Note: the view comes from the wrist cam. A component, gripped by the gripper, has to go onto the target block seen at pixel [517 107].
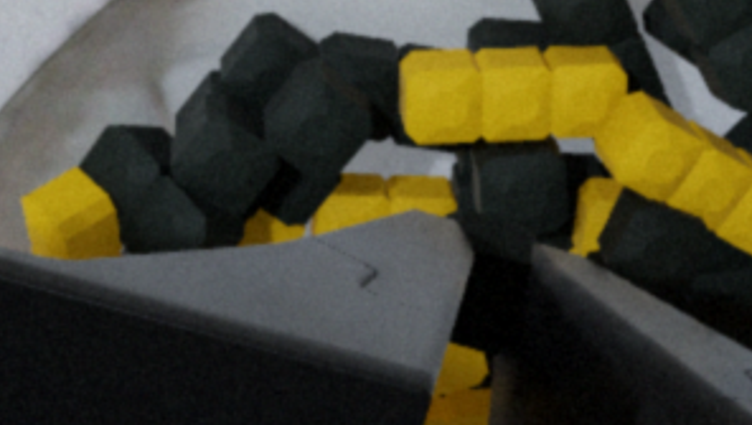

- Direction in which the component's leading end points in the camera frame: [0.02, -0.37, 0.93]
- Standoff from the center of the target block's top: 34.6 mm
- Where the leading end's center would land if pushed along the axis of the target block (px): (434, 108)
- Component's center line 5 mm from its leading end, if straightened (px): (488, 289)
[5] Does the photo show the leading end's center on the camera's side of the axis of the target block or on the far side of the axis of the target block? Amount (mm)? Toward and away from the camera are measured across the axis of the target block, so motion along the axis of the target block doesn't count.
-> Camera's side, 2.7 mm
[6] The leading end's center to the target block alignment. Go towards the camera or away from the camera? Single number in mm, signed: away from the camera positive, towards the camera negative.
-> 2.7
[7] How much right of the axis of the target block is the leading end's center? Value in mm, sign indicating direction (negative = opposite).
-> -7.5
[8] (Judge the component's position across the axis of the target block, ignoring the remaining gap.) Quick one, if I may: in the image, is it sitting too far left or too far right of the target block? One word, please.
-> left
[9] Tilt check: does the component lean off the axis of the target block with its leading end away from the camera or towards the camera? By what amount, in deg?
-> 0 degrees
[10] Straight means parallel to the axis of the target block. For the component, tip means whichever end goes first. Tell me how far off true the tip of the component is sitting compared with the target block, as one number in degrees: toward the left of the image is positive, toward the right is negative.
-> -8°
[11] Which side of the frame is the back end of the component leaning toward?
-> Left
